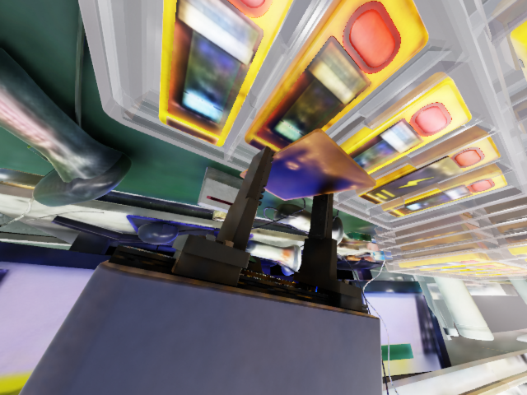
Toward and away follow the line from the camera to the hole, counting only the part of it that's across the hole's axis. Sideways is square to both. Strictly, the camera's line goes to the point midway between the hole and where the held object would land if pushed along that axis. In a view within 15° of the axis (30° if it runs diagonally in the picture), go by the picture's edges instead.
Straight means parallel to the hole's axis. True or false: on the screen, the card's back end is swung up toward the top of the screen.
False

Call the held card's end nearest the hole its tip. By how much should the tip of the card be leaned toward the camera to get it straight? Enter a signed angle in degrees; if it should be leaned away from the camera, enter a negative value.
4°

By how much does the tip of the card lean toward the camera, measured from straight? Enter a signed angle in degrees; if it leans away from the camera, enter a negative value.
-4°

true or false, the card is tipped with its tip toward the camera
false

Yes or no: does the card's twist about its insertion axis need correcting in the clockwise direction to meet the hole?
No

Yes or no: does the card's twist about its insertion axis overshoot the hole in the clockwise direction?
Yes
